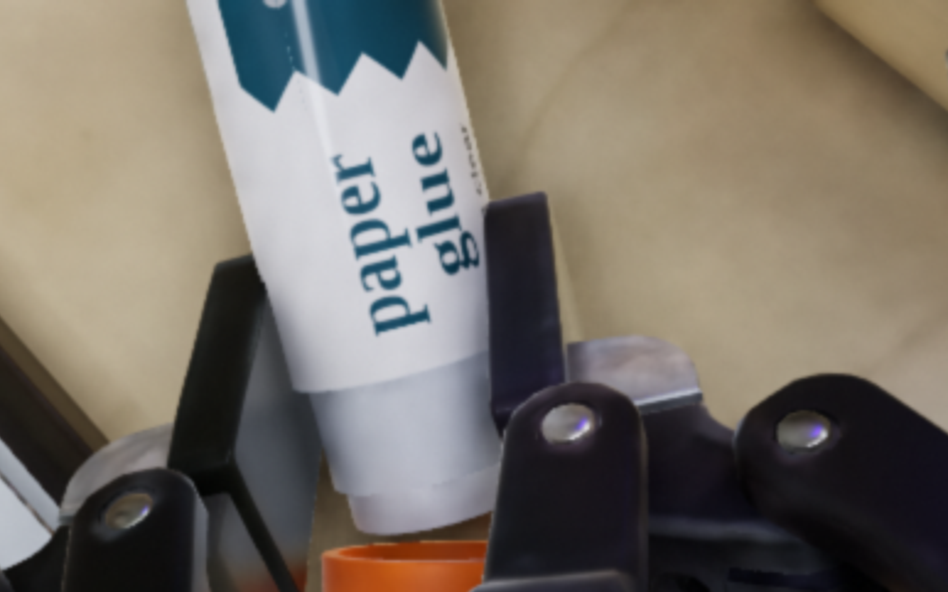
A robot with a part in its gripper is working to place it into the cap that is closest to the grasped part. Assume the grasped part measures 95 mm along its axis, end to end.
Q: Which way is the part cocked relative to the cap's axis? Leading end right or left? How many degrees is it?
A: Right, 13 deg
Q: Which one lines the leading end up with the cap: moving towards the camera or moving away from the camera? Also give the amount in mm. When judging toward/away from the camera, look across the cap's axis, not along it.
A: Hard to tell from this view: probably between 15 mm towards and 2 mm towards. I'd look again from closer, or from another side.
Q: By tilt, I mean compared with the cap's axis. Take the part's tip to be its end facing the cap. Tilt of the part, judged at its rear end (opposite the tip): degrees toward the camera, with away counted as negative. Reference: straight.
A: 12°
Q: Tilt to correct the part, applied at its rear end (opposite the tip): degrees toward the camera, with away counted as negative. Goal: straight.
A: -12°
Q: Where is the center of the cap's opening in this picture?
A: (444, 550)
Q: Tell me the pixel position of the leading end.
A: (442, 501)
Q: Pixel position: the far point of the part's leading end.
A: (438, 480)
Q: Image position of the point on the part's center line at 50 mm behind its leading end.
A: (331, 68)
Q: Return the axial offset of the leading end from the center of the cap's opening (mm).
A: 5 mm
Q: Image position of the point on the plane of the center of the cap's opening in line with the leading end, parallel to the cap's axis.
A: (443, 547)
